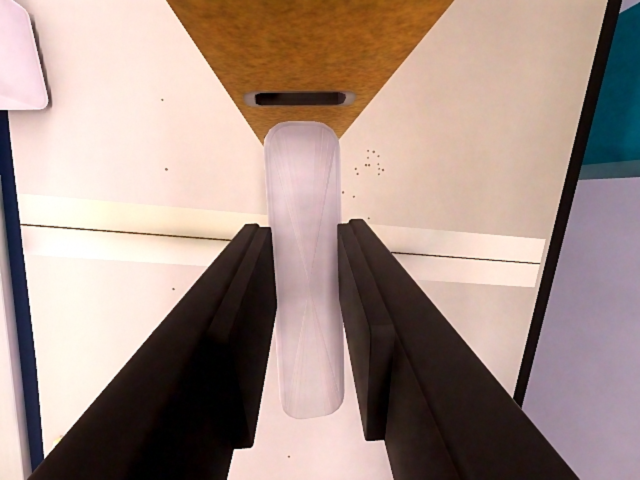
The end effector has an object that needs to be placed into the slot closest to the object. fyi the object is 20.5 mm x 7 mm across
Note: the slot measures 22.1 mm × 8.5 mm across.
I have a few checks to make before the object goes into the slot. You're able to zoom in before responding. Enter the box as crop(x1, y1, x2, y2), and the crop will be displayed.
crop(160, 20, 490, 350)
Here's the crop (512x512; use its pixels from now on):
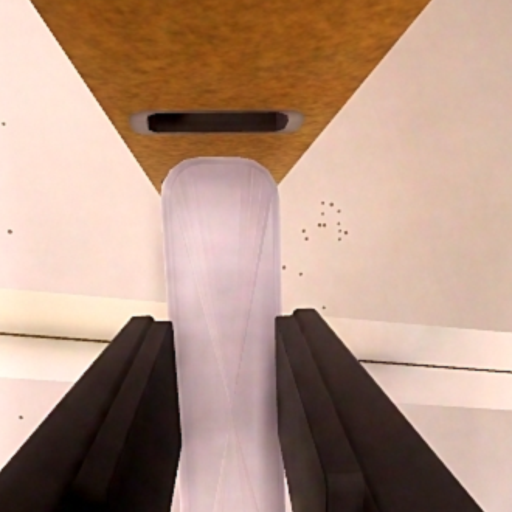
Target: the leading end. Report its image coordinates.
(219, 157)
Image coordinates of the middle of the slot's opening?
(217, 122)
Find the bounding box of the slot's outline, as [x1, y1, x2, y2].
[145, 112, 287, 132]
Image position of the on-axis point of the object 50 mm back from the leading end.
(230, 436)
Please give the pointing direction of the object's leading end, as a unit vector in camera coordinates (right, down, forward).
[-0.03, -0.98, -0.17]
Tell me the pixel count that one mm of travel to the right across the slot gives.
6.4
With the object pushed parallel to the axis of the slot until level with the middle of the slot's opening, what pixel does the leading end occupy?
(217, 133)
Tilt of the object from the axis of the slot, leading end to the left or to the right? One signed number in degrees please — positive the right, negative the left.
0
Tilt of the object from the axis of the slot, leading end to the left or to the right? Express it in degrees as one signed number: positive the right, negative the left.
0
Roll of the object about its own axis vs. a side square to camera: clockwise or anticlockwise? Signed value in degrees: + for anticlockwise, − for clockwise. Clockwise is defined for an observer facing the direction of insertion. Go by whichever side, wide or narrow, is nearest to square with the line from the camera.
-5
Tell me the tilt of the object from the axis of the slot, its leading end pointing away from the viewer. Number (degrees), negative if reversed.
0
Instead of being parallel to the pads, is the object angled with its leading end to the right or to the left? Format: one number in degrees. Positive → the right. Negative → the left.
1
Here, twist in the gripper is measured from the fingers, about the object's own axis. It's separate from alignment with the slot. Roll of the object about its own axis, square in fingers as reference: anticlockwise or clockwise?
Clockwise
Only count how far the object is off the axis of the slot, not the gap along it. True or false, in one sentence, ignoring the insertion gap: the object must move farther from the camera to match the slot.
False, it must not move farther from the camera.
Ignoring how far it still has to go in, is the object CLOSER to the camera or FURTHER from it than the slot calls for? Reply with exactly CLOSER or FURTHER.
FURTHER
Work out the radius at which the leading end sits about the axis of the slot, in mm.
5 mm
